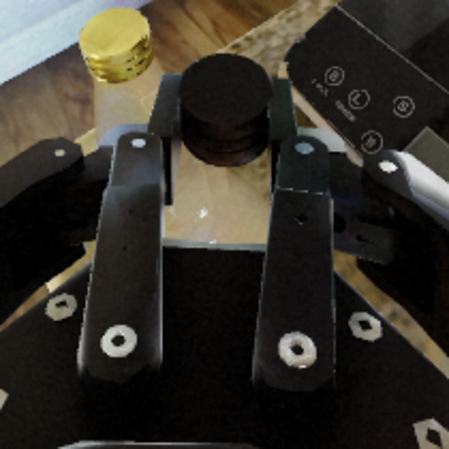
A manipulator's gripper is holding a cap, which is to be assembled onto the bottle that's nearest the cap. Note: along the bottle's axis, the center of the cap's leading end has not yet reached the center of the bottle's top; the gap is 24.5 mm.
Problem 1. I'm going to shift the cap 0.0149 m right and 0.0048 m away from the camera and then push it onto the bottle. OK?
No. That move goes the wrong way. Swing the cap's back end 6 degrees left, pivoting on its leading end. Move the cap 0.0149 m left and 0.0048 m away from the camera. Then guide it straight on.

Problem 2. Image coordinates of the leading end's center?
(225, 125)

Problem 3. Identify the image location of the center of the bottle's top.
(189, 168)

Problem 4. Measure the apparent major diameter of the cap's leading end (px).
93 px

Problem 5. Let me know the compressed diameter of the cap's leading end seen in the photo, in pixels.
79 px

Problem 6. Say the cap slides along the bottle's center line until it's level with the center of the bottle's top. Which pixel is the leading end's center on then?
(234, 169)

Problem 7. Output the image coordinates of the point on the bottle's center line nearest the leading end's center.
(178, 124)
